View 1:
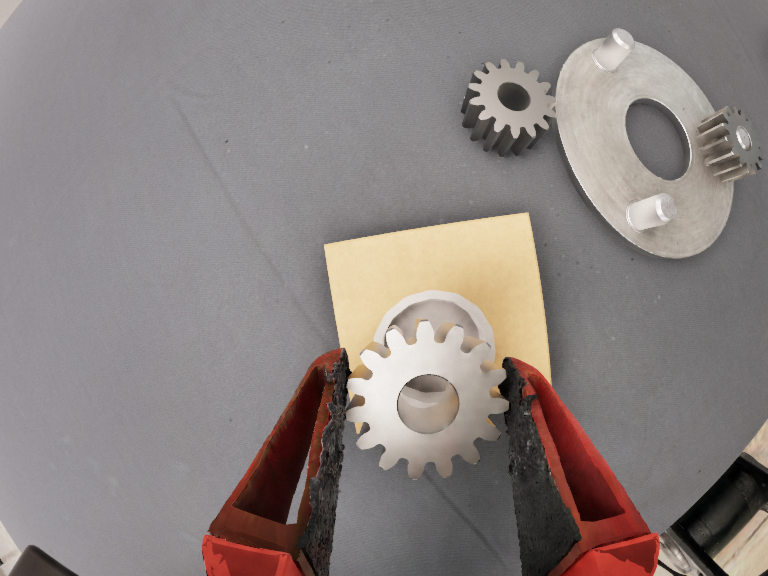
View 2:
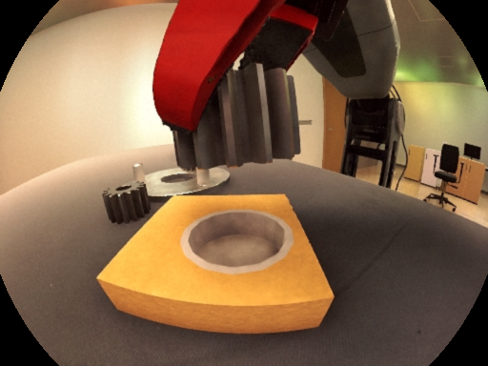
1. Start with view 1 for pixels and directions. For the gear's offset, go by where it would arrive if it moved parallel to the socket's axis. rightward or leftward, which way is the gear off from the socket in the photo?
leftward
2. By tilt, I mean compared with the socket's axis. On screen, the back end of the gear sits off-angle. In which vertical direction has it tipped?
Up
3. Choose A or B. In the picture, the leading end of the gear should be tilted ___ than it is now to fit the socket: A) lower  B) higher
B
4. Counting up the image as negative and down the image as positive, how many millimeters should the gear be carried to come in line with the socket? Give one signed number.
-4 mm
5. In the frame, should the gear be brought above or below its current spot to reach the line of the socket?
Above
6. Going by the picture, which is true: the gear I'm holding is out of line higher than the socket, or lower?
lower
